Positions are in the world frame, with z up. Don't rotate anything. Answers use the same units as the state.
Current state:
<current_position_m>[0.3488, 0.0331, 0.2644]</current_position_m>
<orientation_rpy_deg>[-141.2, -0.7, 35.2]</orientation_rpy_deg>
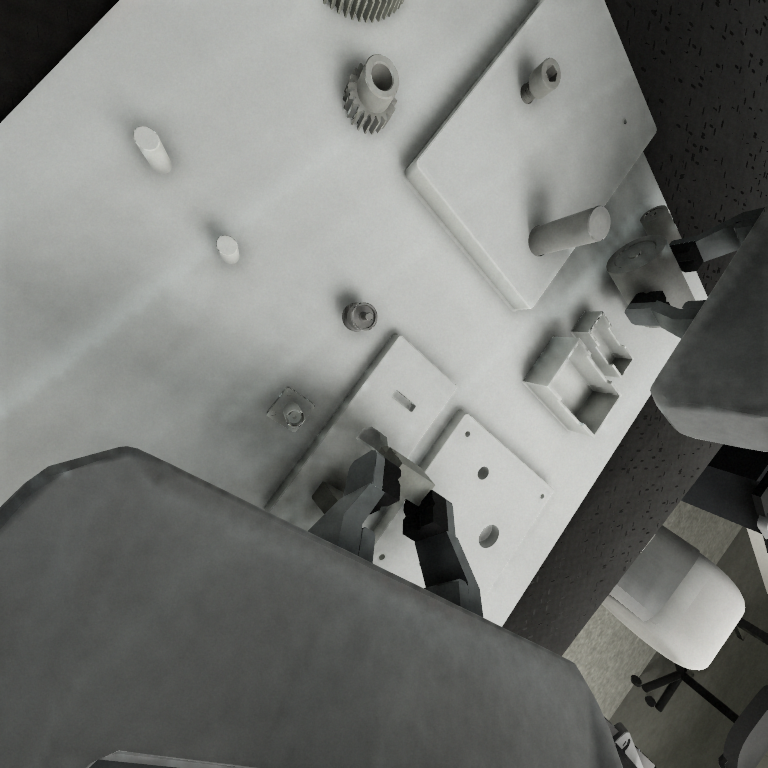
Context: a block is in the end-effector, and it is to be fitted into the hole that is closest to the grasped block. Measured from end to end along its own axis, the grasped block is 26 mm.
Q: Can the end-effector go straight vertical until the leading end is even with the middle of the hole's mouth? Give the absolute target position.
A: [0.3488, 0.0331, 0.2489]
